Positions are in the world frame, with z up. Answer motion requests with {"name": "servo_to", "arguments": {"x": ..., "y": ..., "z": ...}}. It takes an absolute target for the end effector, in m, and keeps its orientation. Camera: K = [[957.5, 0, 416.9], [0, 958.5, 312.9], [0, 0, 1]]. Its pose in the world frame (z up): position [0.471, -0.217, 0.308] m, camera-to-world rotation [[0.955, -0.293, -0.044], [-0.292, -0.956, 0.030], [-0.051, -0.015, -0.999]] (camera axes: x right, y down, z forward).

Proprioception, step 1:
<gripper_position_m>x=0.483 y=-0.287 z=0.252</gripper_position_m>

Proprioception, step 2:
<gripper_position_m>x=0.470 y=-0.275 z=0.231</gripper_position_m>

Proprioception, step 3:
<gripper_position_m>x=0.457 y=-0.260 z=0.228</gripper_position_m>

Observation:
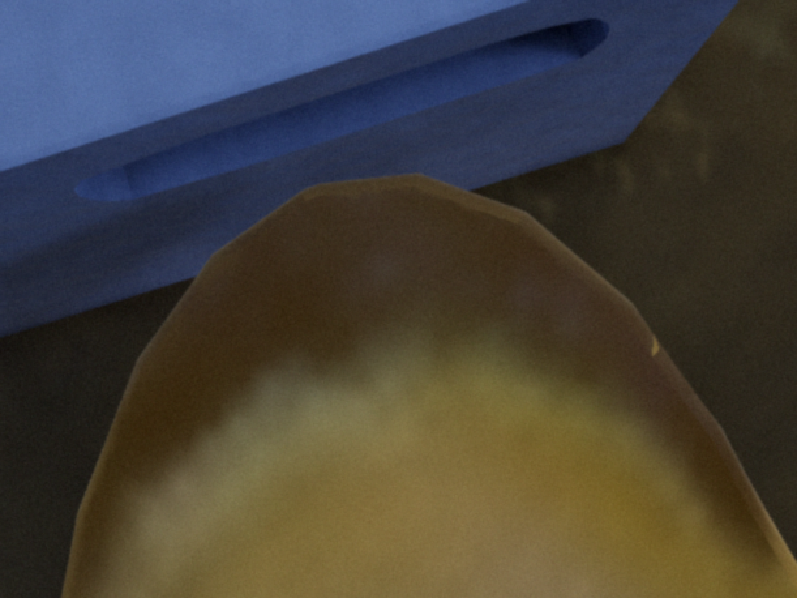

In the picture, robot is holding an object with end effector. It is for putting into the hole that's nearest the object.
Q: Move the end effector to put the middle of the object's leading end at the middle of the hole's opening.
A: {"name": "servo_to", "arguments": {"x": 0.456, "y": -0.254, "z": 0.225}}
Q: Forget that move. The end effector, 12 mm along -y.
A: {"name": "servo_to", "arguments": {"x": 0.457, "y": -0.272, "z": 0.228}}
